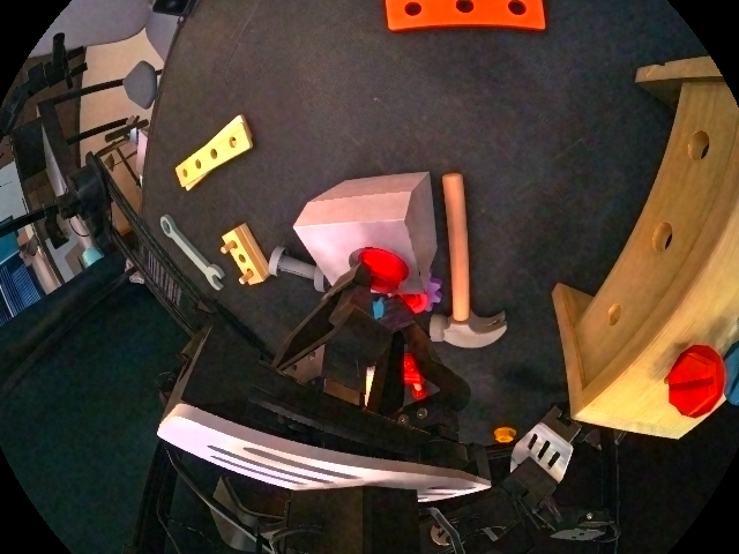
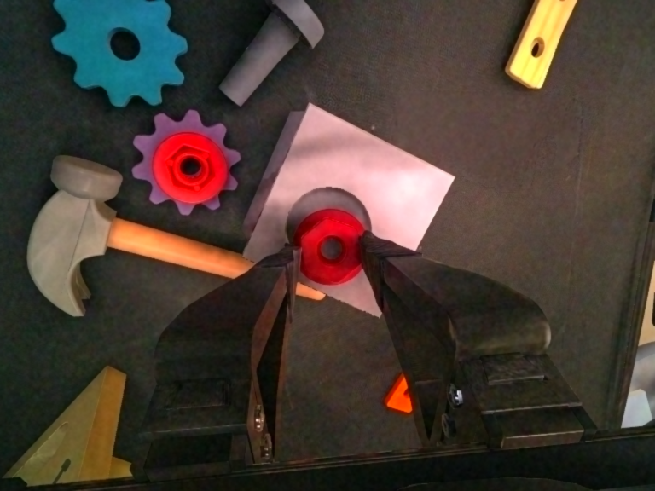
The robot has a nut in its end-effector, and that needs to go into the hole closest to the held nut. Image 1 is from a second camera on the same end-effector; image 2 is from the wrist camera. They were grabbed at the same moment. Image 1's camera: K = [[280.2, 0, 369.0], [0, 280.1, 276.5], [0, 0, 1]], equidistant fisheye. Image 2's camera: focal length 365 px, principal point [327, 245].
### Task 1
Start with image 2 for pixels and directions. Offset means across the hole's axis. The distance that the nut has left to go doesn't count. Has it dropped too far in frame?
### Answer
Yes
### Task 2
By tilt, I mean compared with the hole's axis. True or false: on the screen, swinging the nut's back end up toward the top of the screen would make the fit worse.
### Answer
True
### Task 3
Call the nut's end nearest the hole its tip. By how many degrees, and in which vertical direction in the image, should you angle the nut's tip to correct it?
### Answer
6° up
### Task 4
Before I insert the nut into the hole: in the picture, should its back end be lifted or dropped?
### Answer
Dropped
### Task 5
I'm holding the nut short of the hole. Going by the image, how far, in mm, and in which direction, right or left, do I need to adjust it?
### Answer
1 mm, left
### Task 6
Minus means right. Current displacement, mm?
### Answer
-1 mm
